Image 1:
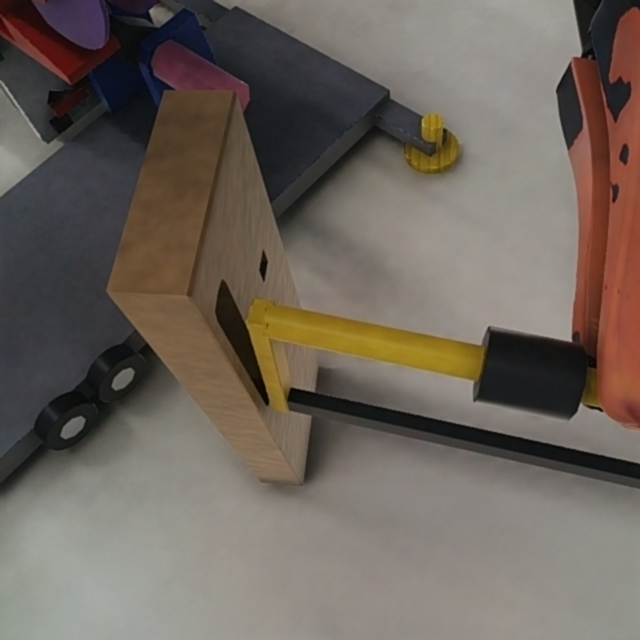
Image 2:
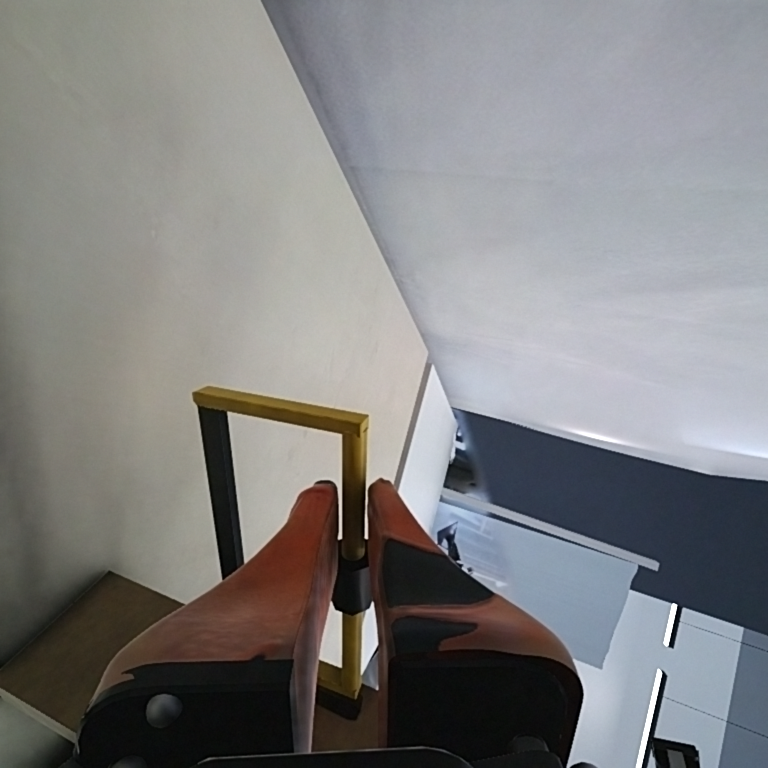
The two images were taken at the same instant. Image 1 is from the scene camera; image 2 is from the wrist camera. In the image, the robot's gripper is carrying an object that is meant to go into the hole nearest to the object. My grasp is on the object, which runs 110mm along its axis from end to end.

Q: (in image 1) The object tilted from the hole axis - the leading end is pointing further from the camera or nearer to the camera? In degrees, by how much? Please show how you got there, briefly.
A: If it were straight, the object would be seen about 77° from end-on
It's seen about 79° from end-on
Its rear end leans 79 - 77 = 2° further from the camera, so its leading end points nearer to the camera
So: 2° nearer
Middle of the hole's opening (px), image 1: (248, 352)
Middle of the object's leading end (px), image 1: (264, 362)
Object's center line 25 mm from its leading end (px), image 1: (369, 385)
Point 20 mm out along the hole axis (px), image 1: (332, 357)
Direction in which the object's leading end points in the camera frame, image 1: [-0.97, -0.20, 0.13]
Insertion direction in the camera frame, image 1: [-0.99, -0.05, 0.16]
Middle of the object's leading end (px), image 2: (292, 665)
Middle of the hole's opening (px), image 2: (291, 676)
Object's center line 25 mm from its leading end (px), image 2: (289, 618)
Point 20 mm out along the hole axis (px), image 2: (289, 648)
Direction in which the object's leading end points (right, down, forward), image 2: [-0.04, 0.93, 0.35]
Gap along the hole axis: 4.1 mm
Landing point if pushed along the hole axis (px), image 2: (292, 670)
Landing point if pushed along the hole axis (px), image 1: (247, 361)
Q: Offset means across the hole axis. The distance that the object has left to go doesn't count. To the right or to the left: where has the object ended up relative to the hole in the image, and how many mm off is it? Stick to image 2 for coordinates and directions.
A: To the right, 0.6 mm
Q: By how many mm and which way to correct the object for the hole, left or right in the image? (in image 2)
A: 0.6 mm left
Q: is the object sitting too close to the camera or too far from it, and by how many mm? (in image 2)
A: too far from the camera, 2.1 mm
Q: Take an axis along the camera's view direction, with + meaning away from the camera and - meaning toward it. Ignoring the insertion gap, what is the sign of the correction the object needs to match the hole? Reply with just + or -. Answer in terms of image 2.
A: -
